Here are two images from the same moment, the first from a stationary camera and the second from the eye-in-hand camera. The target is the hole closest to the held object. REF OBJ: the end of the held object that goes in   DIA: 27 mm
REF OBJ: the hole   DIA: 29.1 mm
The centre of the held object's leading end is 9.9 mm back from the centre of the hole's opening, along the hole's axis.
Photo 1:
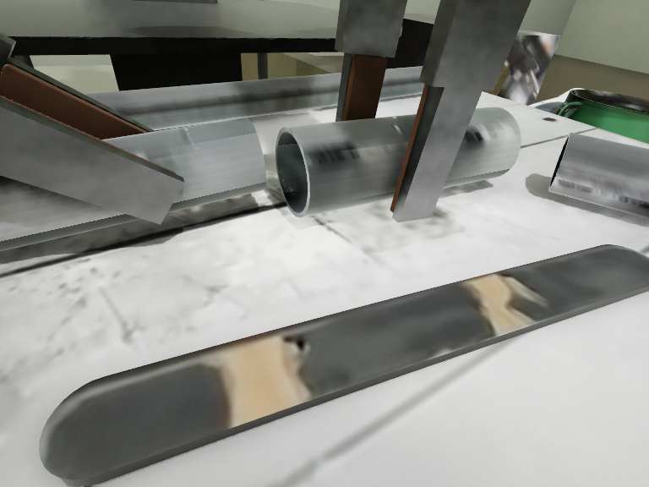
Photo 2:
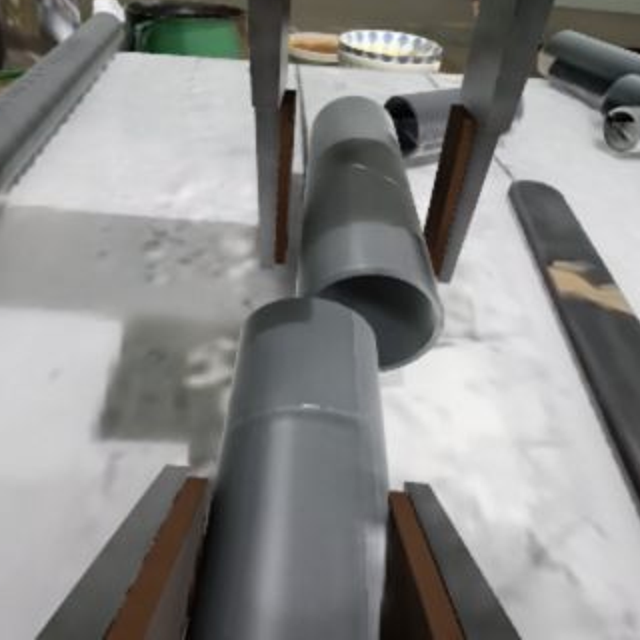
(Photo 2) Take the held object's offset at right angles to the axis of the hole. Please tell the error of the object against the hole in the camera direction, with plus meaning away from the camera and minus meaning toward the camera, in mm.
-4.9 mm
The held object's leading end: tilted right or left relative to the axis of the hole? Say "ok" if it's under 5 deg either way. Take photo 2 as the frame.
ok
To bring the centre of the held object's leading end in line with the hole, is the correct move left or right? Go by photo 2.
Right
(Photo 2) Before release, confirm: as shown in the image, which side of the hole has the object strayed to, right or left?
Left
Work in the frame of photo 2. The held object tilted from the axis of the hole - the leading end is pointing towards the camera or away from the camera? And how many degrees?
3 deg towards
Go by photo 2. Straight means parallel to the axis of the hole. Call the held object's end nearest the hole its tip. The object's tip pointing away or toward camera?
toward
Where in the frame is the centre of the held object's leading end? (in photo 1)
(254, 154)
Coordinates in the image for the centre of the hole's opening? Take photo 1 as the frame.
(292, 173)
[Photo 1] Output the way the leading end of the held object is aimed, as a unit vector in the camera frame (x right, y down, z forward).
[0.90, -0.27, 0.35]
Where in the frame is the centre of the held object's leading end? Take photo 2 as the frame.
(307, 344)
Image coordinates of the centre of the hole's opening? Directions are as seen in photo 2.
(368, 323)
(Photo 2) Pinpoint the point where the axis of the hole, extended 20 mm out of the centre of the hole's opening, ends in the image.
(374, 403)
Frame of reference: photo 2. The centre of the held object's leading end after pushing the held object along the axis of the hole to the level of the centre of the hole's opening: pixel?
(309, 308)
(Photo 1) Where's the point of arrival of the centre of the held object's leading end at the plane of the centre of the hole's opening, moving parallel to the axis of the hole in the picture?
(279, 151)
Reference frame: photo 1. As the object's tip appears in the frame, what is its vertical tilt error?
Tip tilted up
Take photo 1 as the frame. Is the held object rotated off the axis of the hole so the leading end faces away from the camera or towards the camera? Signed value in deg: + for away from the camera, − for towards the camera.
-2
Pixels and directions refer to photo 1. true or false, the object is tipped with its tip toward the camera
true
